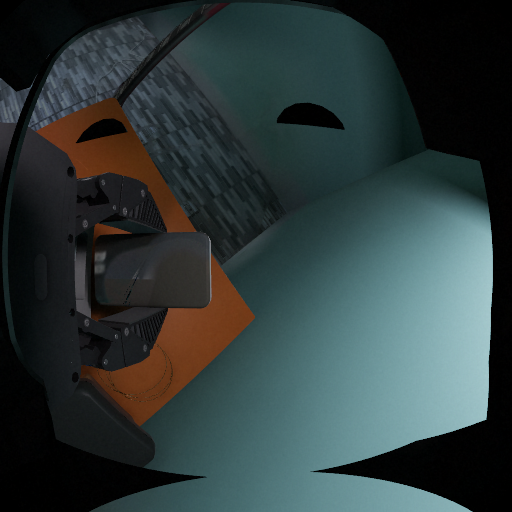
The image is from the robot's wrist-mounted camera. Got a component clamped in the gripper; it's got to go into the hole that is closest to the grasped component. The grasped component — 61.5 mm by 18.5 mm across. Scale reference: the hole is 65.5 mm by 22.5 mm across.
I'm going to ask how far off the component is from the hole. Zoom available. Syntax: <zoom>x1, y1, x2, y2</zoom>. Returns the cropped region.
<zoom>10, 150, 210, 350</zoom>
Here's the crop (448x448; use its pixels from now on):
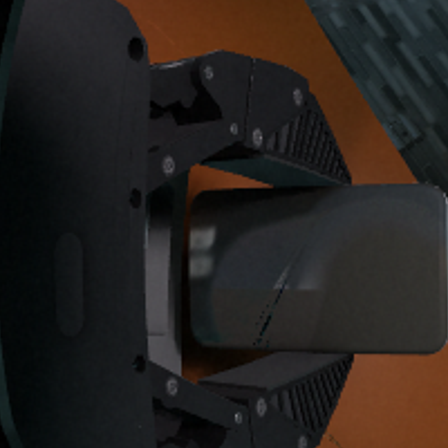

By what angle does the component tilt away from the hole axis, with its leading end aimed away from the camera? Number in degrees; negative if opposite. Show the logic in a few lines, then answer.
If it were straight, the component would be seen about 67° from end-on
It's seen about 58° from end-on
Its rear end leans 67 - 58 = 9° nearer to the camera, so its leading end points further from the camera
Answer: 9

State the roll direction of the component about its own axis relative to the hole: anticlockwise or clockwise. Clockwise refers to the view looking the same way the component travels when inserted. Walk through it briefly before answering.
Across its leading end, its midline runs from (199, 200) to (200, 336)
Matched to the hole, that would run from (203, 201) to (195, 336)
So it's rolled about 7° anticlockwise
Answer: Anticlockwise

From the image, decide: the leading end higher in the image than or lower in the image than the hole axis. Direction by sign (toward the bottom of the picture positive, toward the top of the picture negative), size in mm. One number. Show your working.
Leading end at (197, 268), hole at (158, 256)
Gap along the axis ≈ 21.1 mm
Pushed straight in, it lands at (154, 268)
Its miss has a component of 11.5 px toward the bottom of the picture
Scale that way ≈ 2.42 px/mm
Offset = 11.5 / 2.42 = 4.8 mm
Answer: 4.8

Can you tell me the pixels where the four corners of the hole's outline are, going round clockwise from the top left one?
(154, 173), (175, 187), (167, 335), (144, 335)

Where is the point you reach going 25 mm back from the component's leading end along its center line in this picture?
(249, 268)

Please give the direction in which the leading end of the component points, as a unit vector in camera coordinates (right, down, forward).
[-0.99, 0.01, -0.10]

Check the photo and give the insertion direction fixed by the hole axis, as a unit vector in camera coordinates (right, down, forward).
[-0.97, 0.00, -0.25]

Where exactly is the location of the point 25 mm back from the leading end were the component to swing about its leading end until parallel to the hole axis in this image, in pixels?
(253, 268)
